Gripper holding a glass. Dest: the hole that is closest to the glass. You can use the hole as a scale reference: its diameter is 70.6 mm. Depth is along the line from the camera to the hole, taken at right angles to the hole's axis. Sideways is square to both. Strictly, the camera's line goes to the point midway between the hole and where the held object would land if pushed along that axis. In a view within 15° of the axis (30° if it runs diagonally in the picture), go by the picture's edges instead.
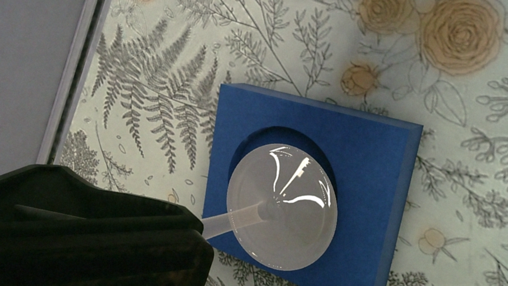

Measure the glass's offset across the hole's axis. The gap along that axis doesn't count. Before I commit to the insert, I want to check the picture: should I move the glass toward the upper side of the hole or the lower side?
Move it toward the upper side in the picture.
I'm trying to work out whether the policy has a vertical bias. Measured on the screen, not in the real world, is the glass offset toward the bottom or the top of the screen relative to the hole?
Bottom
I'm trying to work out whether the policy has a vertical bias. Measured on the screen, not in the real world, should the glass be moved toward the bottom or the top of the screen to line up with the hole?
Top
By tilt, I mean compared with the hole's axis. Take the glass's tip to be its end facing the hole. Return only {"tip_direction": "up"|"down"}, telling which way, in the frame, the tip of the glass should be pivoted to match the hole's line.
{"tip_direction": "up"}
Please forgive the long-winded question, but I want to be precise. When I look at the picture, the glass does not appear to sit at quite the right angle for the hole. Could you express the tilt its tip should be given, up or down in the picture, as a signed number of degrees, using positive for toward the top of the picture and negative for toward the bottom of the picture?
+3.3°
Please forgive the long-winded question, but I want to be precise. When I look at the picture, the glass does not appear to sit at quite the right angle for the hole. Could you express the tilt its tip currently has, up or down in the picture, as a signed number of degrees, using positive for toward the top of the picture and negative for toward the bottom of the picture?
-3.3°
